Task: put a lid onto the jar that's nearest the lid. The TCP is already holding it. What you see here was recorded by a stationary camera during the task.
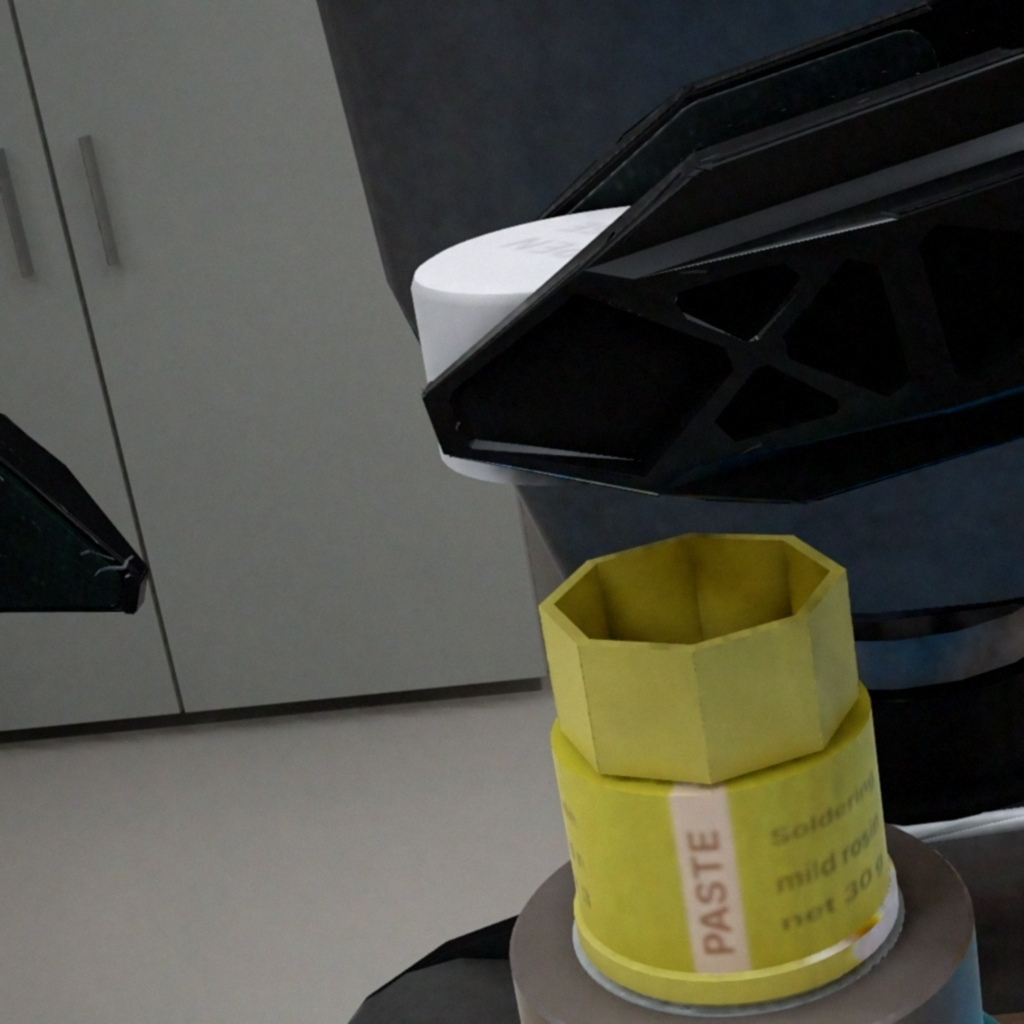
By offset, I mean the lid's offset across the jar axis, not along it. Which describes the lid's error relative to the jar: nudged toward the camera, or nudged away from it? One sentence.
It's nudged toward the camera.

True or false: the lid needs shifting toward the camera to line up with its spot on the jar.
False

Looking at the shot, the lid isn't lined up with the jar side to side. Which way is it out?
Left

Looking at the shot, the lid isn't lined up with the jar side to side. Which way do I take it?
Right

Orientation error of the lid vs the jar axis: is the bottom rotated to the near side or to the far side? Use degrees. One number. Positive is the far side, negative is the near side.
-0.7

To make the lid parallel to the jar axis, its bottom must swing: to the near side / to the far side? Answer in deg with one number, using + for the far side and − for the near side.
0.7
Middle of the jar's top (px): x=690, y=587
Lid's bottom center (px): x=620, y=423
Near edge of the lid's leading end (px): x=626, y=480
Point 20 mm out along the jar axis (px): x=663, y=395
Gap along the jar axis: 19 mm
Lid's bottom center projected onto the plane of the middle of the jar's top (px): x=647, y=607
